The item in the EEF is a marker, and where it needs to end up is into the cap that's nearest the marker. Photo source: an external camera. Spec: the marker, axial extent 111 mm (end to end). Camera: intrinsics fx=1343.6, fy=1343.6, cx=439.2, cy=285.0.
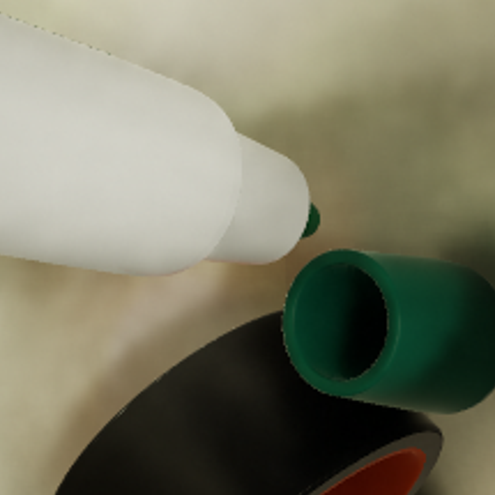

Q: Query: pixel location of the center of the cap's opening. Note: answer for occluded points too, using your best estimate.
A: [337, 322]

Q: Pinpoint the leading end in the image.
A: [308, 221]

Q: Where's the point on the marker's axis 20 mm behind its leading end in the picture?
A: [176, 185]

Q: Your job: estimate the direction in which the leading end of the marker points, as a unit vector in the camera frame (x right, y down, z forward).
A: [0.51, 0.12, 0.85]

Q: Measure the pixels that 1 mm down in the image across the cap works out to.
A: 9.2

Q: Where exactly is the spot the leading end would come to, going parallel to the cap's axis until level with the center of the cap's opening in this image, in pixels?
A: [366, 236]

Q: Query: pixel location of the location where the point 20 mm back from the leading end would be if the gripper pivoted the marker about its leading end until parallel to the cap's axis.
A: [168, 184]

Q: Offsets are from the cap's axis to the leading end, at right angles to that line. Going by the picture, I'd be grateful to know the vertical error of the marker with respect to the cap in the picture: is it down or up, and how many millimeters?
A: Up, 10 mm

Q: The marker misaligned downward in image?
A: No

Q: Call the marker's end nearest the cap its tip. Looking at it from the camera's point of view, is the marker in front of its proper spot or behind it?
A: front

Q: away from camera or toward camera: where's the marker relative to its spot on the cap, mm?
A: toward camera, 1 mm

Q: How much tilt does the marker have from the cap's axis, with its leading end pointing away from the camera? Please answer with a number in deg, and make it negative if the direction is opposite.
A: 3

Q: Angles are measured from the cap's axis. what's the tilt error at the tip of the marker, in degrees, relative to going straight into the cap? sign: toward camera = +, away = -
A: -3°

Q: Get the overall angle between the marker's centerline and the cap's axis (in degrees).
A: 3
